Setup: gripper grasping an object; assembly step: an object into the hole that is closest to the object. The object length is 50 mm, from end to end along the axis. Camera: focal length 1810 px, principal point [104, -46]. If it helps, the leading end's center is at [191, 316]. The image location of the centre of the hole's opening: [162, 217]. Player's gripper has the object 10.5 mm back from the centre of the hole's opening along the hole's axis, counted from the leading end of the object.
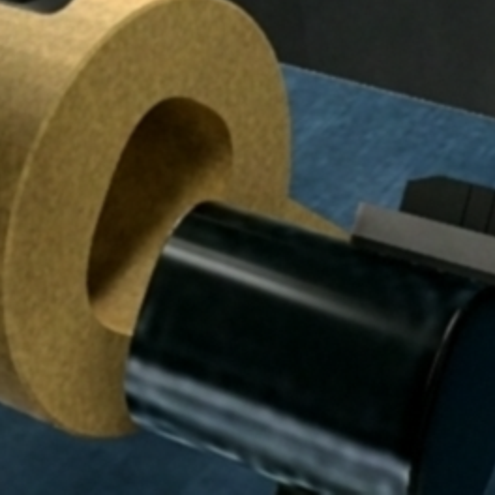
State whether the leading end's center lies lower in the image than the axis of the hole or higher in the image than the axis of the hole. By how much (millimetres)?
13.5 mm lower
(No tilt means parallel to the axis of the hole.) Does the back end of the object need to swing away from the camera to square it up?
No
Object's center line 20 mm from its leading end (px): [298, 353]
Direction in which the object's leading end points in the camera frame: [-0.79, -0.17, 0.59]
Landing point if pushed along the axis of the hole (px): [141, 297]
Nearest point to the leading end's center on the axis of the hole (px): [214, 234]
